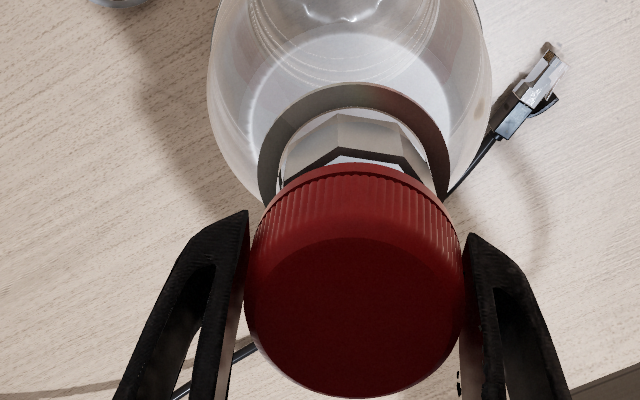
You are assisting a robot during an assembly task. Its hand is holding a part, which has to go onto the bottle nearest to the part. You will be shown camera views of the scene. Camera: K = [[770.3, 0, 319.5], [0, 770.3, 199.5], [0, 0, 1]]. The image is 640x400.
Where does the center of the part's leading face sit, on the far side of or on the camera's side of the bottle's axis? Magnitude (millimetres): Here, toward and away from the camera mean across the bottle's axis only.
Far side, 3 mm
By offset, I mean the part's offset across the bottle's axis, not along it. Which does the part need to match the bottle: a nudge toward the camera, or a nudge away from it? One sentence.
It needs a nudge toward the camera.
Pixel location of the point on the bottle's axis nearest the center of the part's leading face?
[357, 234]
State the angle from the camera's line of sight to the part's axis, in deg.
32 degrees
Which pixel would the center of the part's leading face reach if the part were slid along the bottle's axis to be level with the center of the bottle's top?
[355, 239]
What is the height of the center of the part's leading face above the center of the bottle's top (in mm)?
4 mm
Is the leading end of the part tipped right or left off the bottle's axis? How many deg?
Right, 3 degrees
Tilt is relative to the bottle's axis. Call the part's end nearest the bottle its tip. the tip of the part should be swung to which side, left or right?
left
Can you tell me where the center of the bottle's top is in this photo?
[356, 221]
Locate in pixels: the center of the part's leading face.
[355, 253]
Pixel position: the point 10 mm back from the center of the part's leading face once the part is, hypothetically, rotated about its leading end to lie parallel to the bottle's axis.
[358, 291]
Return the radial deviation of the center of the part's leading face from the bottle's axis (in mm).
3 mm
